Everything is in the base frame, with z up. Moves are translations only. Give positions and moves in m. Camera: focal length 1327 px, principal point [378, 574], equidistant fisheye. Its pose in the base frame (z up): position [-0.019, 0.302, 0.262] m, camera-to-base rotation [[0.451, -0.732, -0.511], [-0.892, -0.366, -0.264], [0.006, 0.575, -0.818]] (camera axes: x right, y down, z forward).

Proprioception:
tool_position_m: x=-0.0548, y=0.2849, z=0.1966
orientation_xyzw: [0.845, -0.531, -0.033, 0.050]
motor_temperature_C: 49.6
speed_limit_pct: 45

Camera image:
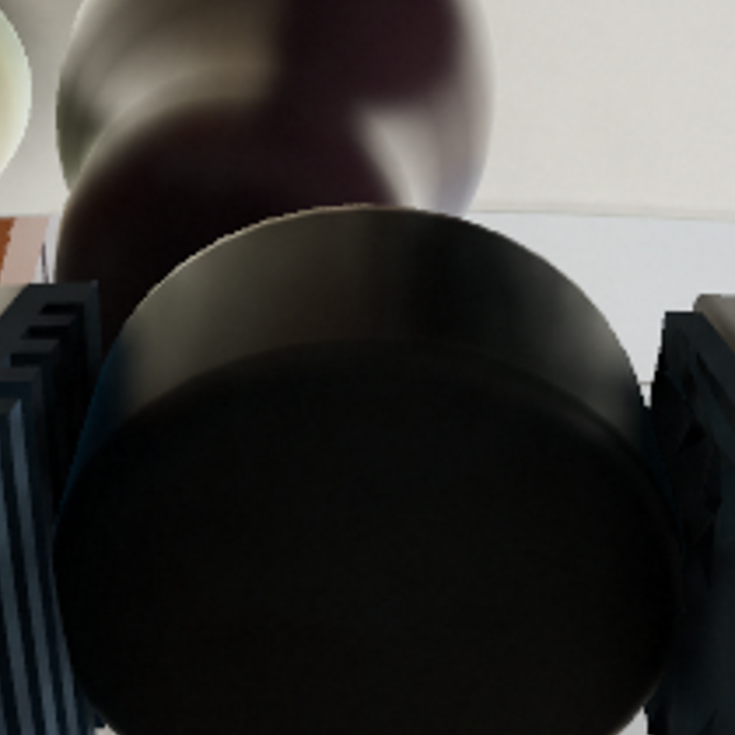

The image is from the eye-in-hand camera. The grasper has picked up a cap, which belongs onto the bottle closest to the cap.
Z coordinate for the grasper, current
0.1966
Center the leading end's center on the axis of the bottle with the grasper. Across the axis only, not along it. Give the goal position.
x=-0.0589, y=0.2939, z=0.1966
